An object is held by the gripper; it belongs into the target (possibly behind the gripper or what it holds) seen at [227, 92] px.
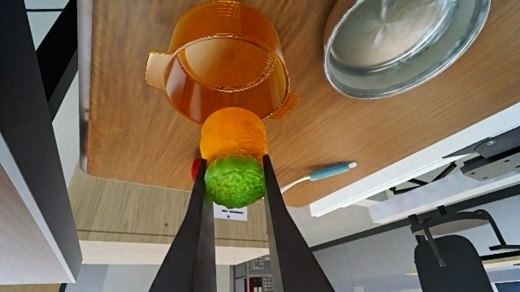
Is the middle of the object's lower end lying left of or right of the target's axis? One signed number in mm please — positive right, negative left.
4.4
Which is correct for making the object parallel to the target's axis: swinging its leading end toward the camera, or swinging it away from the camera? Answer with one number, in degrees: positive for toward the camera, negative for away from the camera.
19
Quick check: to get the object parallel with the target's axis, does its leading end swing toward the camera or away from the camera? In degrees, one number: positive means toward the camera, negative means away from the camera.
19
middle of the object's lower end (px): [234, 134]
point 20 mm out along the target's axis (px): [227, 115]
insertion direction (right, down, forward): [-0.07, -0.84, 0.54]
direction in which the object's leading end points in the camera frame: [-0.08, -0.62, 0.78]
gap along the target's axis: 34.5 mm
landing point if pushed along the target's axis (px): [233, 92]
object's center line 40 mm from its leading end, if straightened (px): [235, 198]
